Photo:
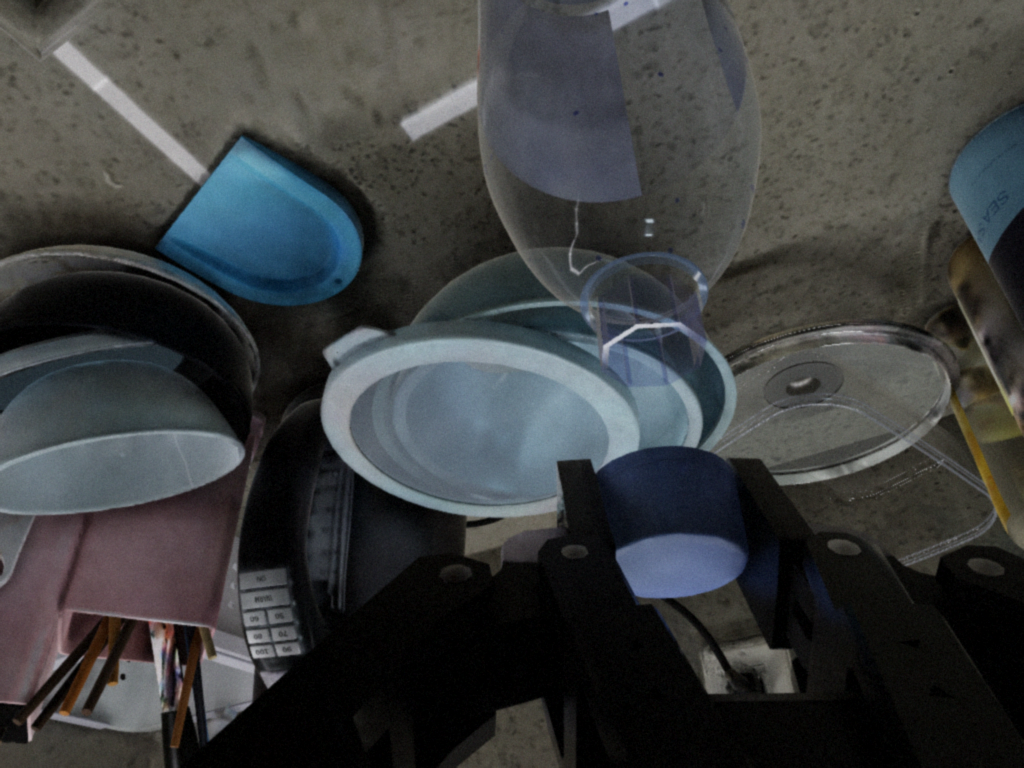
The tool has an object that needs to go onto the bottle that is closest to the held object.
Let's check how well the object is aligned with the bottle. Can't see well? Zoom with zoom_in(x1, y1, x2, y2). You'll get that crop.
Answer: zoom_in(430, 240, 840, 650)
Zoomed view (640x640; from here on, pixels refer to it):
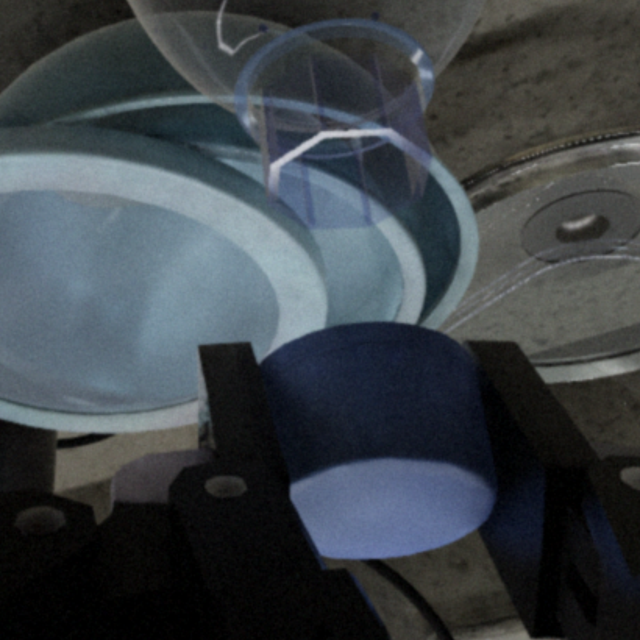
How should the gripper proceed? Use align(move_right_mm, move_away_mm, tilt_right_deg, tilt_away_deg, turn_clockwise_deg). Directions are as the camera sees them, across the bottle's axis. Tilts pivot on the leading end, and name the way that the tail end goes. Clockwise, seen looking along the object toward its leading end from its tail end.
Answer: align(2.6, -3.6, 1, 3, 0)
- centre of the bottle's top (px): (347, 181)
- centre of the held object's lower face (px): (360, 384)
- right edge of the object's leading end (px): (476, 370)
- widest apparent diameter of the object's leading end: 229 px
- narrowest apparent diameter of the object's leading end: 118 px
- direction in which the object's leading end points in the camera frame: [0.00, -0.78, 0.63]
